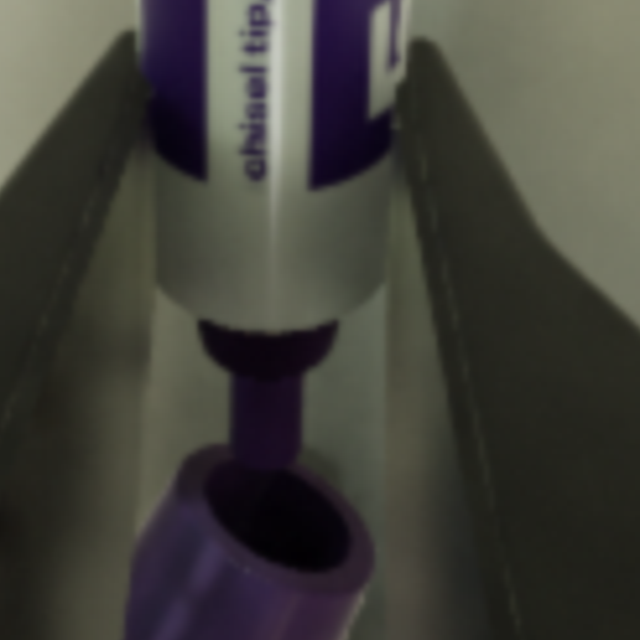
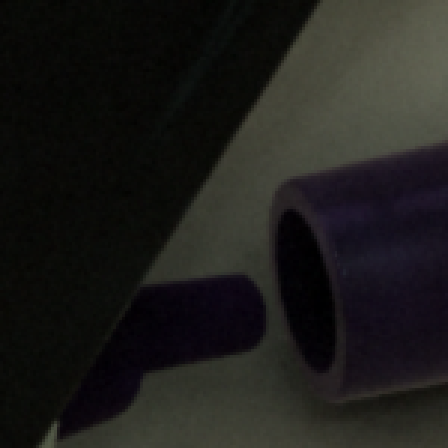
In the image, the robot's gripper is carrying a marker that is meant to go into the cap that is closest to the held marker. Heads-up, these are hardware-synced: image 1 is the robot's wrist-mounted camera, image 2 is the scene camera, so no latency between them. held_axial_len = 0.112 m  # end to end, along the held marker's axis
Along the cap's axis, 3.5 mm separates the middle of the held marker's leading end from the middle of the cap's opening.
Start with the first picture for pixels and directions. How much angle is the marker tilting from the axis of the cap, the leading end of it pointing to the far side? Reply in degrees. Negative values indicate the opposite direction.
18

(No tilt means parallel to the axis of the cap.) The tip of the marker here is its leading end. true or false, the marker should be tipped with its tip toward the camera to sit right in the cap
true

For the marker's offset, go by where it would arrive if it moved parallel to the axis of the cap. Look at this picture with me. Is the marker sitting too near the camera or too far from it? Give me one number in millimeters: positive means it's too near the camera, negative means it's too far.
+1.2 mm

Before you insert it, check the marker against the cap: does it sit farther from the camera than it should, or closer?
Closer

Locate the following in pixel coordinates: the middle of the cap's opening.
x=278, y=514

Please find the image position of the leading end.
x=265, y=464

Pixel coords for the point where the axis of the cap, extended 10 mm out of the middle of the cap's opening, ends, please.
x=338, y=398

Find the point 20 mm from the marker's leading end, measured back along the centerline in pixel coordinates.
x=269, y=237

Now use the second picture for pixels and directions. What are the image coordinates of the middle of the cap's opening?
x=304, y=291

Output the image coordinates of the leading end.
x=263, y=308

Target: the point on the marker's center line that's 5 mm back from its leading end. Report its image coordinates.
x=199, y=319

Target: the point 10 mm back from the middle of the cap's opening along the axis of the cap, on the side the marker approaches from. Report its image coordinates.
x=150, y=324

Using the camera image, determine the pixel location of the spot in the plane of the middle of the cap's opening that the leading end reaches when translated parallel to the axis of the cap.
x=317, y=297

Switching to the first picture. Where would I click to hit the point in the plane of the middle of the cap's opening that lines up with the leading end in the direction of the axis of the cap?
x=244, y=505

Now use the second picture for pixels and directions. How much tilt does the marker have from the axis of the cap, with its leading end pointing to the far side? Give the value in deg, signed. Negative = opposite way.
26

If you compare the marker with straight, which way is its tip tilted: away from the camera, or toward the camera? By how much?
Away from the camera, 26 degrees
